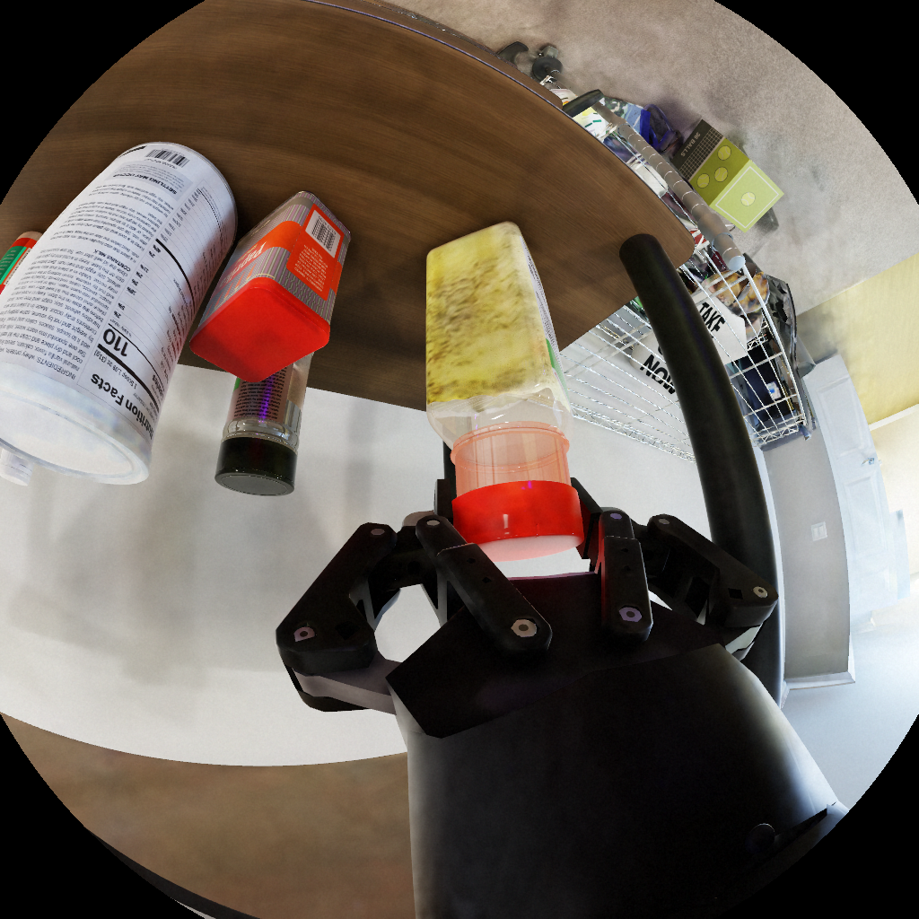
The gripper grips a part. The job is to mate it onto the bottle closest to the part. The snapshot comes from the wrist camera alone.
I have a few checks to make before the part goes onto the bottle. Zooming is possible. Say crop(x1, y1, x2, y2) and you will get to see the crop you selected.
crop(360, 390, 610, 640)
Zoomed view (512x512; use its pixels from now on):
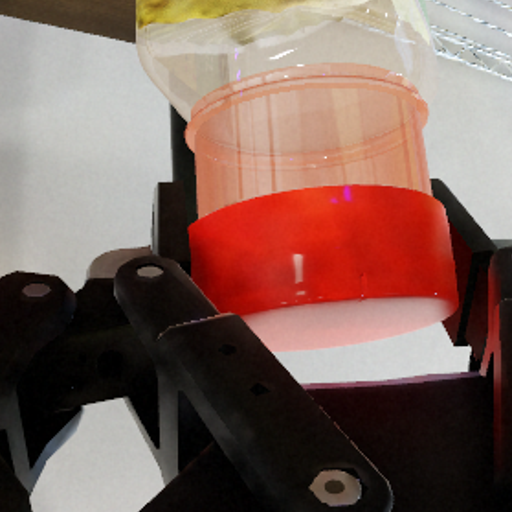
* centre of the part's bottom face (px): (313, 234)
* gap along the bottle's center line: 21.0 mm
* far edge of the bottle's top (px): (311, 171)
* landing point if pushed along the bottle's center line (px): (304, 138)
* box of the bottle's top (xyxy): [186, 82, 429, 172]
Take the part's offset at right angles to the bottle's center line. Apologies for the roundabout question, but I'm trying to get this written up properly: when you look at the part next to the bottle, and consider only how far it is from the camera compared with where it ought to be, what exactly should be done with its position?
Move it closer to the camera
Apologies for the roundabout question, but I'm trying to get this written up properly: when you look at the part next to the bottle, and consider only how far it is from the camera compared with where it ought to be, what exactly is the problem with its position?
It's too far from the camera
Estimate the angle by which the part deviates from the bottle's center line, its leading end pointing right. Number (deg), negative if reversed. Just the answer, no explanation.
-1
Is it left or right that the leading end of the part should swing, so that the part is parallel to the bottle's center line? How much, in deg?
right, 1°
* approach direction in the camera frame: [-0.05, -0.94, 0.35]
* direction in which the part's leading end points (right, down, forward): [-0.06, -0.90, 0.42]
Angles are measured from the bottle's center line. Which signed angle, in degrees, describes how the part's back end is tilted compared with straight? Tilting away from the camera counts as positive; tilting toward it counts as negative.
-5°
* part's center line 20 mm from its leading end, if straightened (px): (321, 330)
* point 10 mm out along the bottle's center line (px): (312, 179)
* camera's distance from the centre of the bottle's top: 15.7 cm
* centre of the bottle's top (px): (308, 134)
